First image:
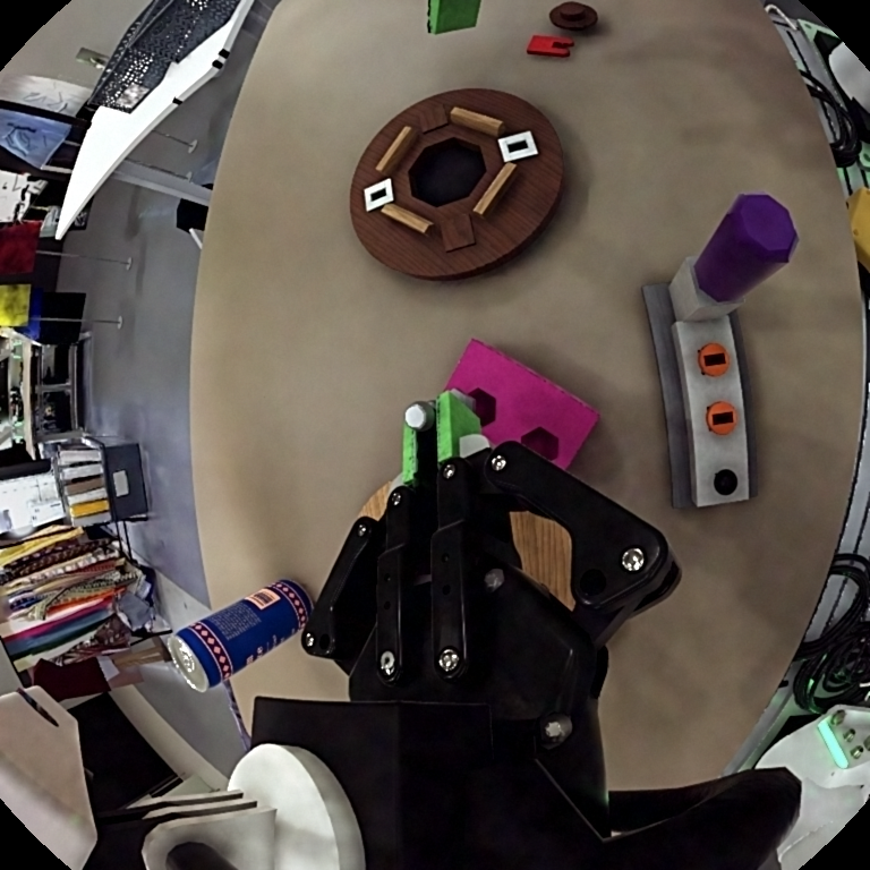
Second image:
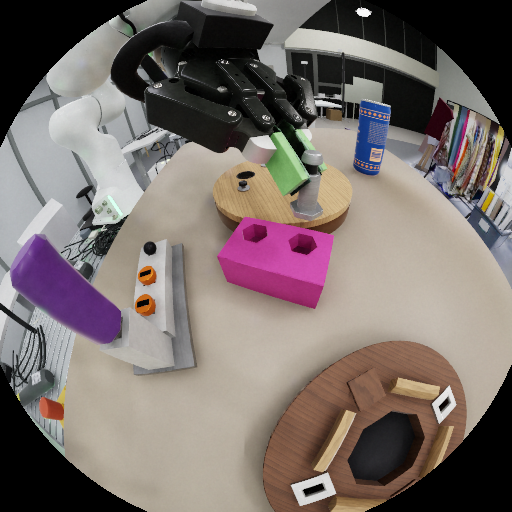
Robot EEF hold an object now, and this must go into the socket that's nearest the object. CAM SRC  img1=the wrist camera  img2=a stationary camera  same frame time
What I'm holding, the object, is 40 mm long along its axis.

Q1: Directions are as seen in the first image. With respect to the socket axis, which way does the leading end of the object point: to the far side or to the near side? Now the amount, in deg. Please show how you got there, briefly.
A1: Leading end at [458, 411]
30 mm back along its center line: [427, 415]
If it were straight, that would be at [431, 414]
The difference has a component of 4.3 px to the far side
At about 2.27 px/mm, that's 4.3 / 2.27 = 1.9 mm
Its back end leans asin(1.9 / 30) = 4° that way, so its leading end points to the near side
So: Near side, 4°
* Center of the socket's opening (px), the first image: [477, 408]
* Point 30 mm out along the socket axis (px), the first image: [458, 411]
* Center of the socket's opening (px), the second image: [302, 243]
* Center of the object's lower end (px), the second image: [305, 211]
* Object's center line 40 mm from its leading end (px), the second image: [313, 152]
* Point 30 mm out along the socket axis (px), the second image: [305, 211]
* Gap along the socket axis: 29.7 mm
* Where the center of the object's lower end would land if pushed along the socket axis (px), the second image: [302, 243]
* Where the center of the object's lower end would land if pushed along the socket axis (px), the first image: [477, 408]
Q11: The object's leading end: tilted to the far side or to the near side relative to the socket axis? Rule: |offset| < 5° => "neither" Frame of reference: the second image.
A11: neither
